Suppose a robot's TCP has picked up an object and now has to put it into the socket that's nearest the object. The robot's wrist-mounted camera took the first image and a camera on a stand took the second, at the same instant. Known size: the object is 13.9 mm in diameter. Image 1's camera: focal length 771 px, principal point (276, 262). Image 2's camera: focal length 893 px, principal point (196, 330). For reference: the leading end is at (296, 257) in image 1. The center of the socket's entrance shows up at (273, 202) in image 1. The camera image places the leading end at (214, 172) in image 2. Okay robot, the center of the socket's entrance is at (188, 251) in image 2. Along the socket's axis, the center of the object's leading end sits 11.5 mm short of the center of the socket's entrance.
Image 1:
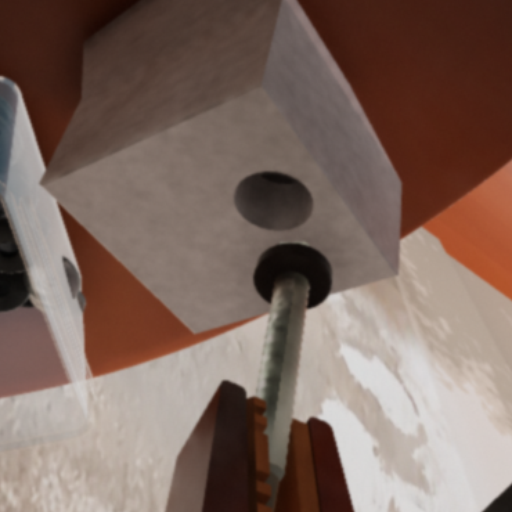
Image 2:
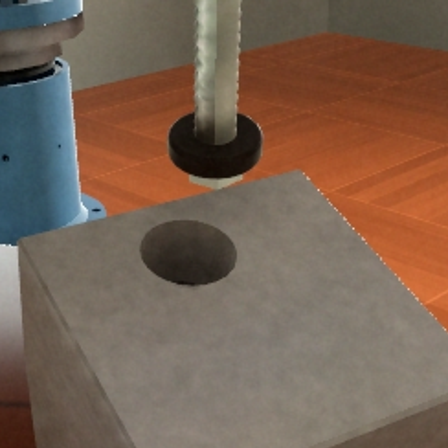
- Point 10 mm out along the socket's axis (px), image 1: (266, 240)
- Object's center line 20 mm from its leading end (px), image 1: (283, 339)
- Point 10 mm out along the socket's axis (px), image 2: (194, 201)
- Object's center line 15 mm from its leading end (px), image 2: (216, 83)
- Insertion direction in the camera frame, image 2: [-0.10, 0.68, 0.73]
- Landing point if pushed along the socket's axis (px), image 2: (206, 230)
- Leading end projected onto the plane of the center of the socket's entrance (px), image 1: (302, 214)
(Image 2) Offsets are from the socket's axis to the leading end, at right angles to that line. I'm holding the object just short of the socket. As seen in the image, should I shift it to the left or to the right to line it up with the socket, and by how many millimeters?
To the left, 2.4 mm
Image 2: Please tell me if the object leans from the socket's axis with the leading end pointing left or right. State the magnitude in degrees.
5.7 degrees right
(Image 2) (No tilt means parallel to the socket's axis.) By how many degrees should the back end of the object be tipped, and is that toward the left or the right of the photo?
5.7°, toward the right.
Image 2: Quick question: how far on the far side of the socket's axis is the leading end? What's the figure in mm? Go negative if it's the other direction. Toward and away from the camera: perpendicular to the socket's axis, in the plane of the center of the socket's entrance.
5.7
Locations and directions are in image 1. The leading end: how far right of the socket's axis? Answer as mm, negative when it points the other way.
5.9
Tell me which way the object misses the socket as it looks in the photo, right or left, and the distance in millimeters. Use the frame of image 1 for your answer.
Right, 5.9 millimeters
